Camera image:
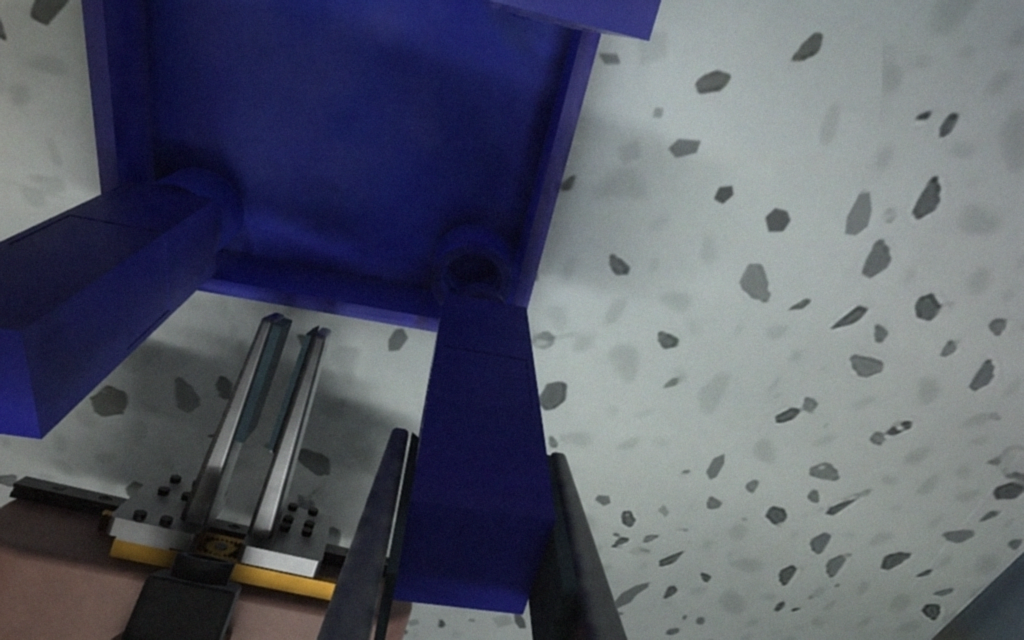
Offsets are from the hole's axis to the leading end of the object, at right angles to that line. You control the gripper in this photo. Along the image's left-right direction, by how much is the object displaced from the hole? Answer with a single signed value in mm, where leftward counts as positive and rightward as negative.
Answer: -3.2 mm

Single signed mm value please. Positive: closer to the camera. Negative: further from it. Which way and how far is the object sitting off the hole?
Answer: -8.8

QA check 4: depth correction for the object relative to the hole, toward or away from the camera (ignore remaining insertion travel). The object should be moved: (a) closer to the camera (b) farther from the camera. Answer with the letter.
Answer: a

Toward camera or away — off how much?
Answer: 8.8 mm away from the camera.
